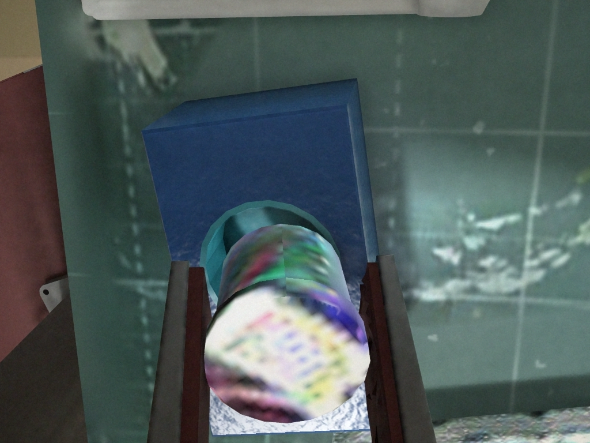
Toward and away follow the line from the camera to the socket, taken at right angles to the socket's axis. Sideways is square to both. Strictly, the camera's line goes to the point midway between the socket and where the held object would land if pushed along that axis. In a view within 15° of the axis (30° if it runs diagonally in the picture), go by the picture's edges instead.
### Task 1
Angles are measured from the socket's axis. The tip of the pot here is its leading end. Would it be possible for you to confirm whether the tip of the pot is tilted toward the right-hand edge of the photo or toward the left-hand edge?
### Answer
It is tilted toward the left-hand edge.

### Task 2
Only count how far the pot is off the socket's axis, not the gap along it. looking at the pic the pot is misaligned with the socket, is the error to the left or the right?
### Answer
to the right

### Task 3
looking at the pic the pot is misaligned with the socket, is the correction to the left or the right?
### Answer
to the left

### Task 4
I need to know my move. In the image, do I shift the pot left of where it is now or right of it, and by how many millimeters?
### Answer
Left of it, 3.1 mm

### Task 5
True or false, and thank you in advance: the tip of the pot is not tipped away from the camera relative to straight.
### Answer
True

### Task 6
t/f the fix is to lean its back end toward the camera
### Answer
true

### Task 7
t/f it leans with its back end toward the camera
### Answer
false

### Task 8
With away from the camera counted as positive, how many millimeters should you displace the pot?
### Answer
1.5 mm
